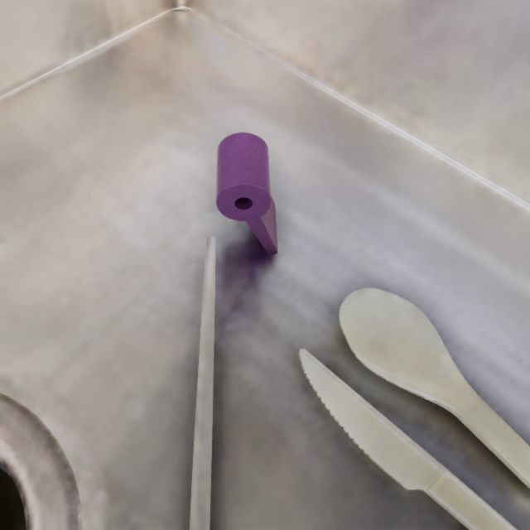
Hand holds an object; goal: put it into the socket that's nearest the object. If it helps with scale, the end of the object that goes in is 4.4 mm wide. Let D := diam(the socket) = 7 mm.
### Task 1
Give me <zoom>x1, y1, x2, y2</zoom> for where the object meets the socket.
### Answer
<zoom>130, 170, 270, 310</zoom>
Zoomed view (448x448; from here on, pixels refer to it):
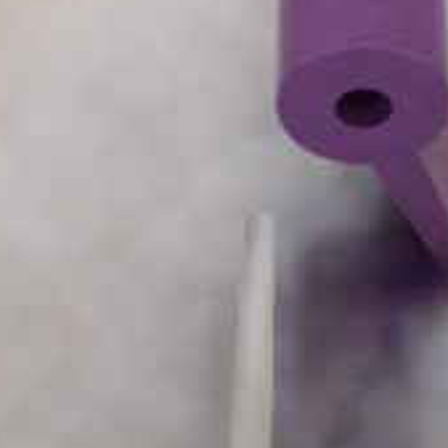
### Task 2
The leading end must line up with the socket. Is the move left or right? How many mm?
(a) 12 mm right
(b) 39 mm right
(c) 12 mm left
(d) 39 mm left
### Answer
a
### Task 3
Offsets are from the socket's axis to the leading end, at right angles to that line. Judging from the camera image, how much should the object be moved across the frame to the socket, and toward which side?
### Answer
12 mm toward the right
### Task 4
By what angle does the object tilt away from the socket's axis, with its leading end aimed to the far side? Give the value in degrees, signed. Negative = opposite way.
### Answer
-5
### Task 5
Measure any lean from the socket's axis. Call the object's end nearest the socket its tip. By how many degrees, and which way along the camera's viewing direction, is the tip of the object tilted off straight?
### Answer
5° toward the camera
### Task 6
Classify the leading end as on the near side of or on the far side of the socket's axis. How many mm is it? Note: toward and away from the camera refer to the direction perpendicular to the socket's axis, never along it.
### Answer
far side, 6 mm
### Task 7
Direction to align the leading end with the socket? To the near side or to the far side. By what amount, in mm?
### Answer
near side, 6 mm
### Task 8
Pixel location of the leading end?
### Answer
(259, 216)
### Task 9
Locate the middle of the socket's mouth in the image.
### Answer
(363, 108)
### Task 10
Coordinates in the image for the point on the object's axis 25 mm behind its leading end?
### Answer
(252, 401)
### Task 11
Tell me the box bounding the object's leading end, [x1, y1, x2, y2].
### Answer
[244, 208, 274, 224]
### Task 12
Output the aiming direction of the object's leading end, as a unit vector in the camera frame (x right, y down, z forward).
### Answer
[-0.02, -0.86, 0.51]
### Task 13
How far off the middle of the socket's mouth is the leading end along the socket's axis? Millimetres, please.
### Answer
12 mm
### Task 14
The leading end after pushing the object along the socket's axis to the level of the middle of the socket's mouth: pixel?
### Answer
(261, 137)
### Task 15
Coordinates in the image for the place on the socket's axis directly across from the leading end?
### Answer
(364, 188)
